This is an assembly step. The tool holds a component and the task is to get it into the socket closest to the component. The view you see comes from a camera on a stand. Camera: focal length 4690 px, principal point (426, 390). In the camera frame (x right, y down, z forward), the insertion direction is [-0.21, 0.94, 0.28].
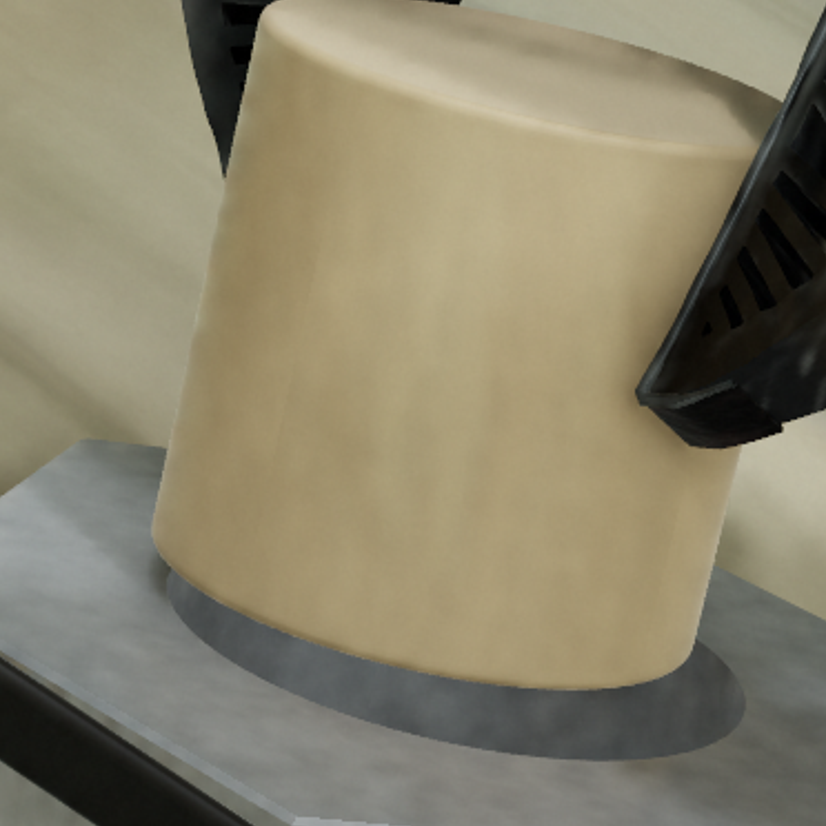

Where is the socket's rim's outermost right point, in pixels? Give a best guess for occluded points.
(745, 705)

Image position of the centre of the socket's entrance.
(457, 639)

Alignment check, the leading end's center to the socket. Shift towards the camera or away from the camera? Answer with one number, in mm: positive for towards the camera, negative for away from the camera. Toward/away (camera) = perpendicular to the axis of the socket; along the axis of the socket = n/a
4

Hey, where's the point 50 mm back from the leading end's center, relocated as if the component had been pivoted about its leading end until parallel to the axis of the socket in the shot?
(524, 135)

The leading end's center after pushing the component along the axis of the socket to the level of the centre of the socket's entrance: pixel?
(414, 617)

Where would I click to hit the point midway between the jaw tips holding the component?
(431, 264)

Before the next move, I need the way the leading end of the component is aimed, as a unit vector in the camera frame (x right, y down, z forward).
[-0.21, 0.95, 0.24]

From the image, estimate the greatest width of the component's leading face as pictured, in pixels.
552 px

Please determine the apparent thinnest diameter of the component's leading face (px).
157 px

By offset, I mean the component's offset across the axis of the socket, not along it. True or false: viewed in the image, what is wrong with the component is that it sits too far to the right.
False

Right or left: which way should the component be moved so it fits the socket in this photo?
right

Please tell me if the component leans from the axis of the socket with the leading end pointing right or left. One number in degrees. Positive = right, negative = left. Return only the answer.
0

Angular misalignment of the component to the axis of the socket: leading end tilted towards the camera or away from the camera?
towards

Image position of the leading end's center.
(421, 590)

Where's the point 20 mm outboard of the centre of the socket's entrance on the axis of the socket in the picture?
(498, 460)
